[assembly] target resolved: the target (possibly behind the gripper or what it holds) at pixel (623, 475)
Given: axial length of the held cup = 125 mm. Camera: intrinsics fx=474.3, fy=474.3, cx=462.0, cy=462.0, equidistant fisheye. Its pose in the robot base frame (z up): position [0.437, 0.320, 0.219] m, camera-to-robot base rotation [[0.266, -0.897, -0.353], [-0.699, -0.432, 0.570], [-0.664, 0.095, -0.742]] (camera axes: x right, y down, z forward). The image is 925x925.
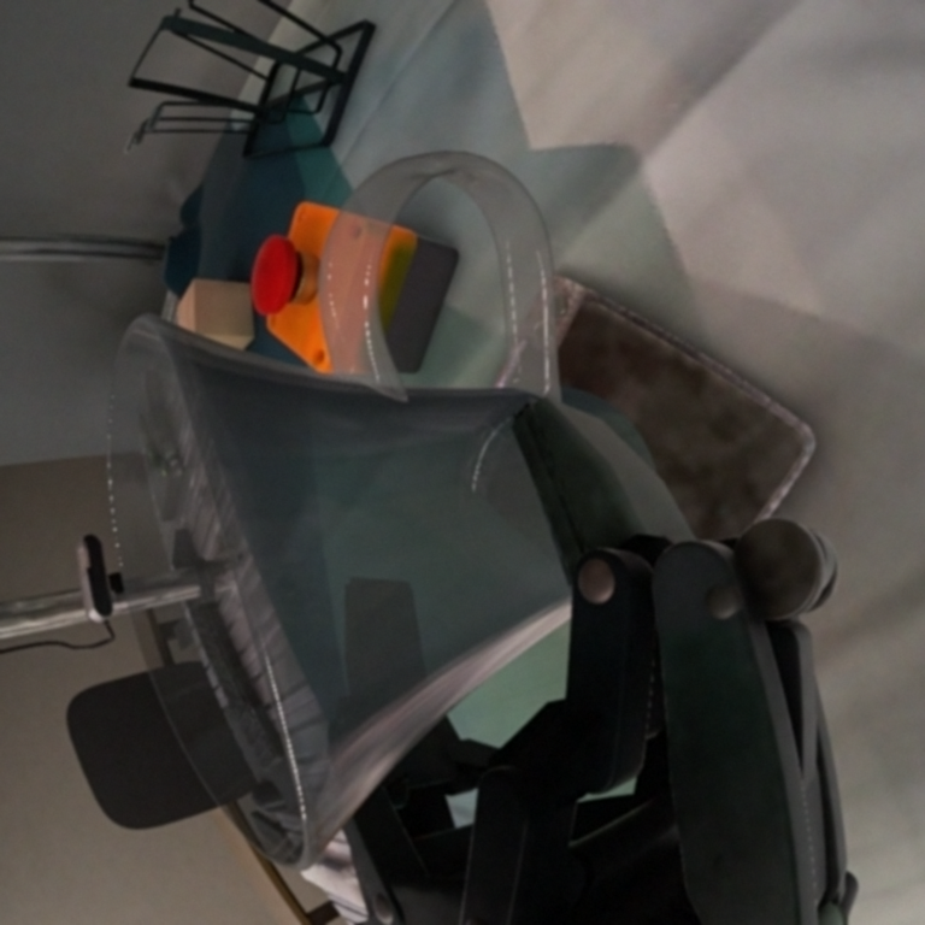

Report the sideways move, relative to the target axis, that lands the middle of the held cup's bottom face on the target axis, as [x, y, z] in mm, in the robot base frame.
[7.6, -9.0, 0.0]

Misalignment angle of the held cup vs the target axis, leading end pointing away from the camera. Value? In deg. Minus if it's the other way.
1

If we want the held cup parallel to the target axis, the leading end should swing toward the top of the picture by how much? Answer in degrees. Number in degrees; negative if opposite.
-1

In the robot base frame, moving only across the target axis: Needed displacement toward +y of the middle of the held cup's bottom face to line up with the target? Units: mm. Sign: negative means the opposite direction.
-9

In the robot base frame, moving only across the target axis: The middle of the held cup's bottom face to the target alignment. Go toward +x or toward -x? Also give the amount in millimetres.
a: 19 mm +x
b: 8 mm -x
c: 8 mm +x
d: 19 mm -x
c

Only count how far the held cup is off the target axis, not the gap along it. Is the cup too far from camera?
Yes
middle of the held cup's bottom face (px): x=559, y=494
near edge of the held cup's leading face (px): x=655, y=464
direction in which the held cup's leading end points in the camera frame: [0.65, -0.10, 0.76]
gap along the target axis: 29 mm
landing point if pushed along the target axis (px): x=596, y=482
